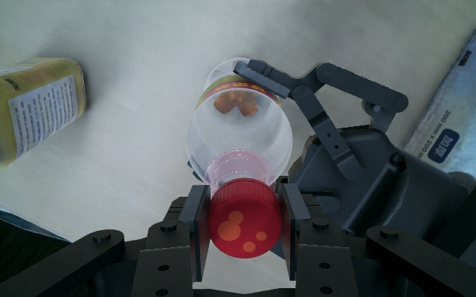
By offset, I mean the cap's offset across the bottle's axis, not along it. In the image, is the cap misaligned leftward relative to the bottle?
No
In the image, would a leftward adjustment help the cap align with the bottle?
Yes
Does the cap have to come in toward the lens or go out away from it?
in
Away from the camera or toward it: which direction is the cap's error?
Away from the camera.
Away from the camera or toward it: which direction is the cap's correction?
Toward the camera.
